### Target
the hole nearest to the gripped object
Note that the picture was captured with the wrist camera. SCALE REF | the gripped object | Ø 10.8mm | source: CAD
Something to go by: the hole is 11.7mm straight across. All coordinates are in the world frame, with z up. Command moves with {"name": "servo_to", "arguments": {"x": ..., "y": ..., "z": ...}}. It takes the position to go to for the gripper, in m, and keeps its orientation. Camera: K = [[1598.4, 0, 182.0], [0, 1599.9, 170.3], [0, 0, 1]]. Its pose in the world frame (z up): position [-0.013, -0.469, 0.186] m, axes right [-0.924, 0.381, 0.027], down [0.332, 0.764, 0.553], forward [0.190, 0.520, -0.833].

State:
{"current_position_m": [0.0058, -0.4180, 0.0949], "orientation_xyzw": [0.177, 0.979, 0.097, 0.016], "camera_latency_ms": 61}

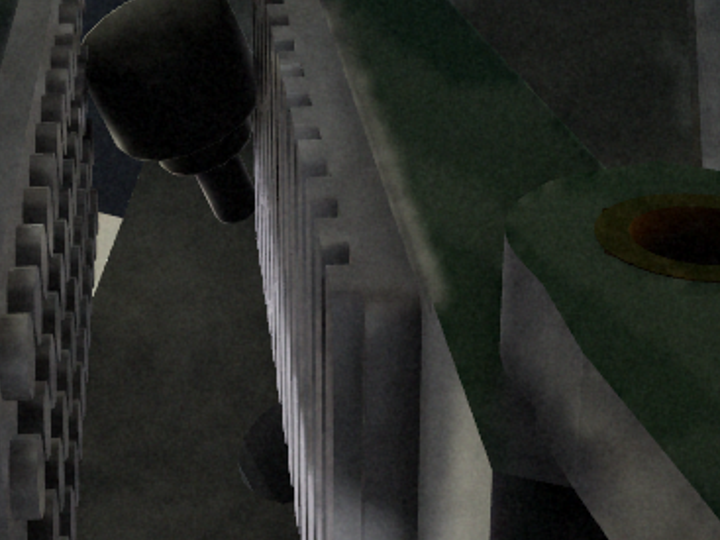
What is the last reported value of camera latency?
61 ms
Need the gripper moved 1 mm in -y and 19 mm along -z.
{"name": "servo_to", "arguments": {"x": 0.0058, "y": -0.4190, "z": 0.0759}}
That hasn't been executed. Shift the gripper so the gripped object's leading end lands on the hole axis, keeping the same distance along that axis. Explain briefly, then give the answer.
Now at [0.0058, -0.4180, 0.0949]
Move by [0.0021, 0.0000, 0.0034]
x: 0.0058 + 0.0021 = 0.0079
y: -0.4180 + 0.0000 = -0.4180
z: 0.0949 + 0.0034 = 0.0983
=> {"name": "servo_to", "arguments": {"x": 0.0079, "y": -0.4180, "z": 0.0983}}
